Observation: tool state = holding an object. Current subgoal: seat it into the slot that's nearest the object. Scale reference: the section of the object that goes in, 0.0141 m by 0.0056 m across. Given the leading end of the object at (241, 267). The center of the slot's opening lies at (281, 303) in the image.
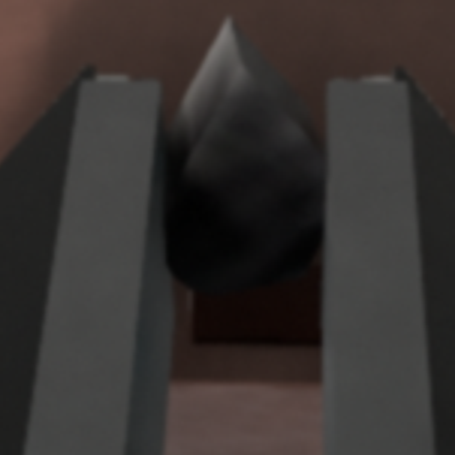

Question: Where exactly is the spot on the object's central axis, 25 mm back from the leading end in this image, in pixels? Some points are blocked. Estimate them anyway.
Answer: (245, 40)
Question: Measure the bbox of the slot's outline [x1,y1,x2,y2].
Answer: [186, 261, 375, 347]
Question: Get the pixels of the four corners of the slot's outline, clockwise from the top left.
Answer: (190, 261), (373, 265), (375, 347), (186, 344)
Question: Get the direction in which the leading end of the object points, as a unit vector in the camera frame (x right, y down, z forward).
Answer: [-0.03, 0.76, 0.65]
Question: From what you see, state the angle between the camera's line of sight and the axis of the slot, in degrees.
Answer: 27.9°
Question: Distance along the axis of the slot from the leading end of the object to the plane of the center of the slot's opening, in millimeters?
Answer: 12.0 mm
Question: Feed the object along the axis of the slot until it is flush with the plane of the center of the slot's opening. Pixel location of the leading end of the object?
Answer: (240, 333)
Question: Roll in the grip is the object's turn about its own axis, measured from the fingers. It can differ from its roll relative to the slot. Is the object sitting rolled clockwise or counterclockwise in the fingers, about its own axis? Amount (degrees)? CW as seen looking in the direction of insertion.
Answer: counterclockwise, 11.2°
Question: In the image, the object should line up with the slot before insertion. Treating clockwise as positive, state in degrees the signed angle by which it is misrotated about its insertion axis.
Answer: -10.8°
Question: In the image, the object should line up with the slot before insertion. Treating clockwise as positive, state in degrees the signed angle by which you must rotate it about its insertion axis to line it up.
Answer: +10.8°
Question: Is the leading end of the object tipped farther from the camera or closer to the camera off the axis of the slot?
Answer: closer
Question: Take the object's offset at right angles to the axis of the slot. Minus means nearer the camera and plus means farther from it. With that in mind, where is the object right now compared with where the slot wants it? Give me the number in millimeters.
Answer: -3.1 mm
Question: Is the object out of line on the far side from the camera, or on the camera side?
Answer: On the camera side, 3.1 mm.
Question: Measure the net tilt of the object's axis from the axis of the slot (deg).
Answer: 12.4°
